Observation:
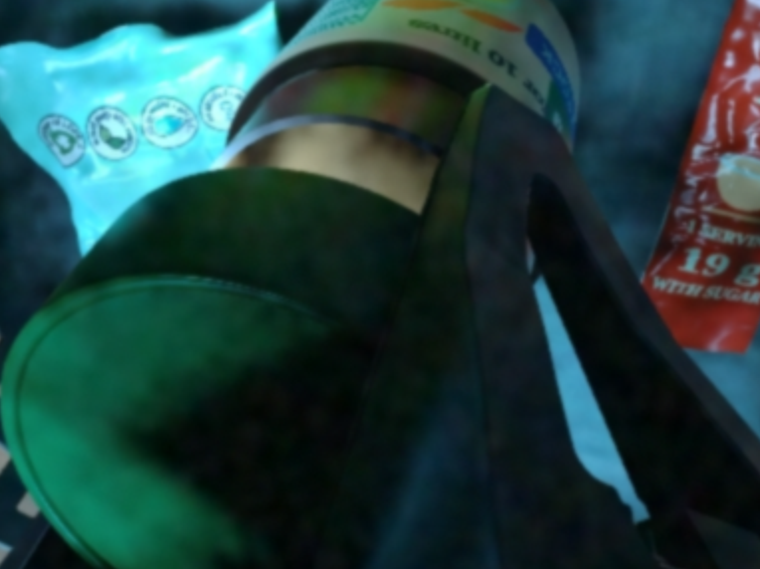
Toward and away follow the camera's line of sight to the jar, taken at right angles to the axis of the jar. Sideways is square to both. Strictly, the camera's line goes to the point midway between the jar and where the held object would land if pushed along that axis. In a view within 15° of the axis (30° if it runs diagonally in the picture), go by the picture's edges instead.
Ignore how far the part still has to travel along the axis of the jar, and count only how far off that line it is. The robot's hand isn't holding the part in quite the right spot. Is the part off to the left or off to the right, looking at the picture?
It's off to the right.
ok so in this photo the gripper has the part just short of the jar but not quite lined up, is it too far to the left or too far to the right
too far to the right
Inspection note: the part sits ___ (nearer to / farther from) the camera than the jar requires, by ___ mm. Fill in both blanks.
Nearer to, 6 mm
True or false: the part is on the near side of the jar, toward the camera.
True
